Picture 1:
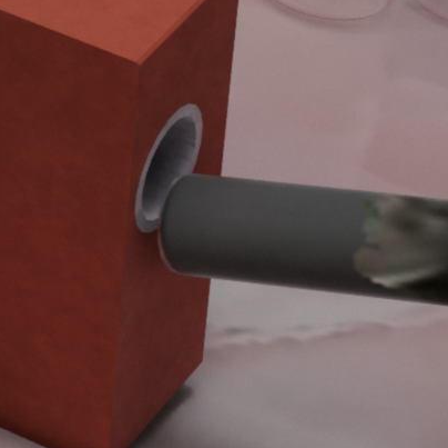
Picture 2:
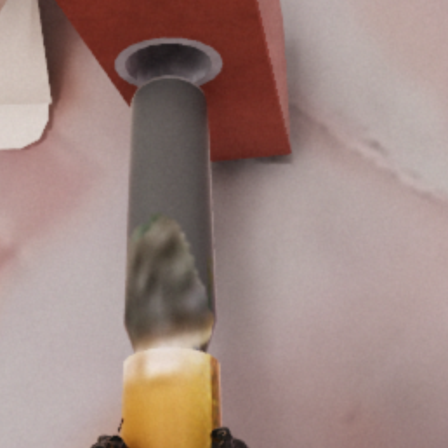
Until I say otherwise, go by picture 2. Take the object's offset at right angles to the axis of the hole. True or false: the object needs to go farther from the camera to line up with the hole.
False
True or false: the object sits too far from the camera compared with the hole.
True
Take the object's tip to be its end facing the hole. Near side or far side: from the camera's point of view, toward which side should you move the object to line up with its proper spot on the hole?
Near side
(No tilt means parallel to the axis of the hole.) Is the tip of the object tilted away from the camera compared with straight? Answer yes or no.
yes
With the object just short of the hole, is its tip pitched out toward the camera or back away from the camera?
Back away from the camera
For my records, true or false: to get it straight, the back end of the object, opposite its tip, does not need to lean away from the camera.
False
